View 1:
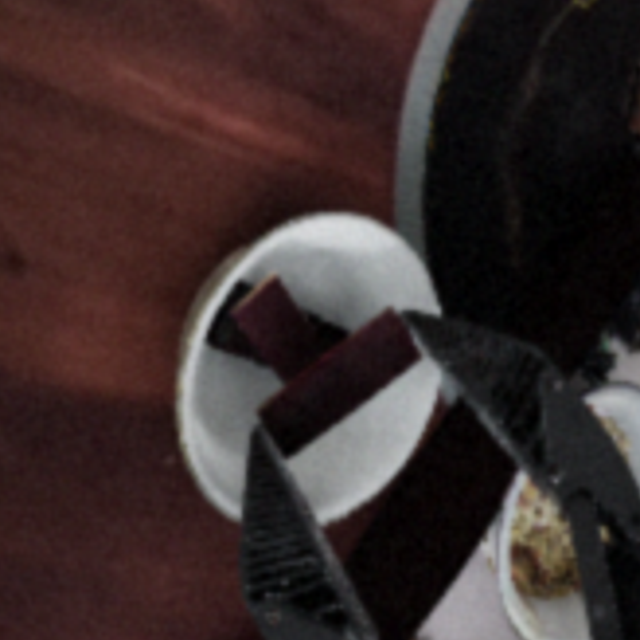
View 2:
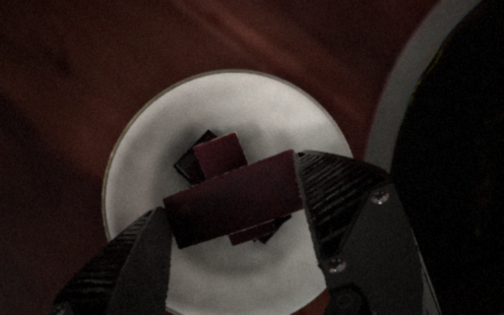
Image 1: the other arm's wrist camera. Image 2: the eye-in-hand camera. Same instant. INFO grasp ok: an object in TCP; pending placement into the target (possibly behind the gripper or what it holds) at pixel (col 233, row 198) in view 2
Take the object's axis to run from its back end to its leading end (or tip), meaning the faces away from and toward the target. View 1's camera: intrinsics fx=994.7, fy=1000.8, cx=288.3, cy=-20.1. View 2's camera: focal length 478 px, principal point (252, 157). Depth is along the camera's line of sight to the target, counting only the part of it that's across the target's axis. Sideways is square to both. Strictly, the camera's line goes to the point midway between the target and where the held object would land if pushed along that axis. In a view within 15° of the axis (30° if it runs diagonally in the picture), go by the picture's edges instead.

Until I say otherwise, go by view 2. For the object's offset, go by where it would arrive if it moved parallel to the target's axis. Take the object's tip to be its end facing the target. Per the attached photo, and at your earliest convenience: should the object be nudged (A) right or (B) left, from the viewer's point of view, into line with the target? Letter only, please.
B
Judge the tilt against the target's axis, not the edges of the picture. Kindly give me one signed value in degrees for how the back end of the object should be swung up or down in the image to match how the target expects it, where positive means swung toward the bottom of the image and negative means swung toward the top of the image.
-5°
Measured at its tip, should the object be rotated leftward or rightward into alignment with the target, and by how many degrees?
Leftward, 15°
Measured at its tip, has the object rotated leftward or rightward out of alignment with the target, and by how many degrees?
Rightward, 15°
